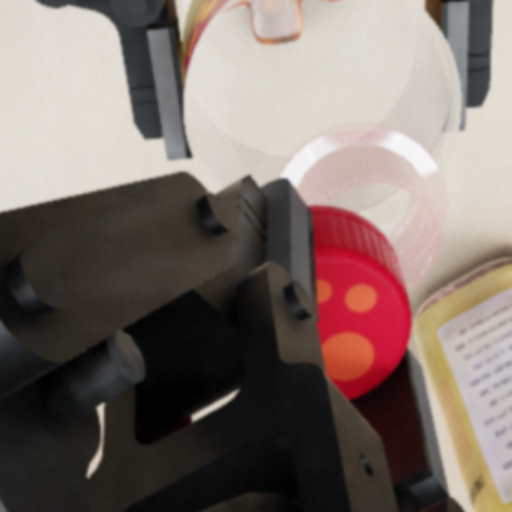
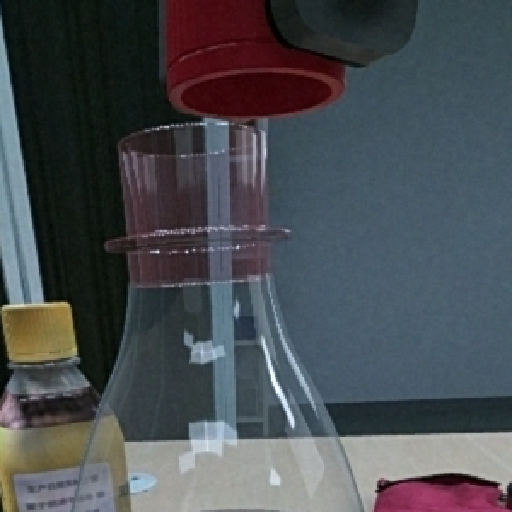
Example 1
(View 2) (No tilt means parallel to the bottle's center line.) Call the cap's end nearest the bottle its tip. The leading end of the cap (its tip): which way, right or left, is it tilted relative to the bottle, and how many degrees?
Left, 2°
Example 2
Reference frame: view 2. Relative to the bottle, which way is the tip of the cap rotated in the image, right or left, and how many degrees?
Left, 2 degrees
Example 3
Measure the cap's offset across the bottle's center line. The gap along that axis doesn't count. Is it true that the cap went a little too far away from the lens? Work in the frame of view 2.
Yes
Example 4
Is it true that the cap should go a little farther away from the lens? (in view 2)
No
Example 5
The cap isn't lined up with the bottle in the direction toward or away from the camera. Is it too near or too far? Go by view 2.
Too far
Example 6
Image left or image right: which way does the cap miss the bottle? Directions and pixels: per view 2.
Image right
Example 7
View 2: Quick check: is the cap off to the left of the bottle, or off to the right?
It's off to the right.
